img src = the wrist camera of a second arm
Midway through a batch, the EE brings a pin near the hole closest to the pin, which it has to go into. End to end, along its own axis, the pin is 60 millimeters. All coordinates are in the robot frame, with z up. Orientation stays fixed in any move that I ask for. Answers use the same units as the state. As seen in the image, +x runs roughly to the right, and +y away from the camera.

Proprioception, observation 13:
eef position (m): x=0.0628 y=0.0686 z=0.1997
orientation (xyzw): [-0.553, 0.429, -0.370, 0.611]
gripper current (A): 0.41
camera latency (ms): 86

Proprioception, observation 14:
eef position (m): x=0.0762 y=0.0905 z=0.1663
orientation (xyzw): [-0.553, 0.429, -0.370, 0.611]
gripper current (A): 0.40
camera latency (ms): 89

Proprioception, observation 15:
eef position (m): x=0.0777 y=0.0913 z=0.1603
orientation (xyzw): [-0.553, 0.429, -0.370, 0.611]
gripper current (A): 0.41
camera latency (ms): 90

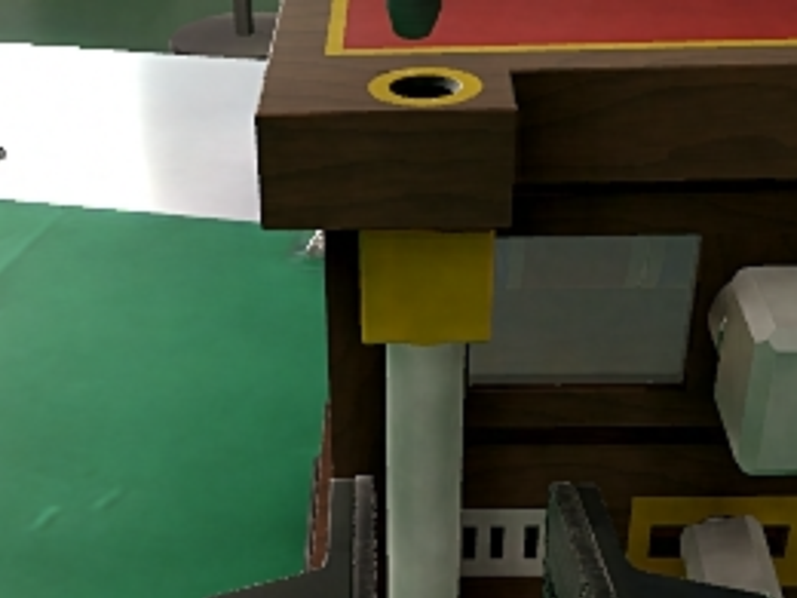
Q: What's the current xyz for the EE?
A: x=0.0777 y=0.0913 z=0.1603
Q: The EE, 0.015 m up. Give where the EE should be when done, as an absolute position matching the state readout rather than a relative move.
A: x=0.0777 y=0.0913 z=0.1753
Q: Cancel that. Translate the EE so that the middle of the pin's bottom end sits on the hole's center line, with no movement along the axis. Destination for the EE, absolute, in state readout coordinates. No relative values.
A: x=0.0790 y=0.0971 z=0.1603
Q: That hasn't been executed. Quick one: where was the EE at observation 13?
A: x=0.0628 y=0.0686 z=0.1997
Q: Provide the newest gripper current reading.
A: 0.41 A
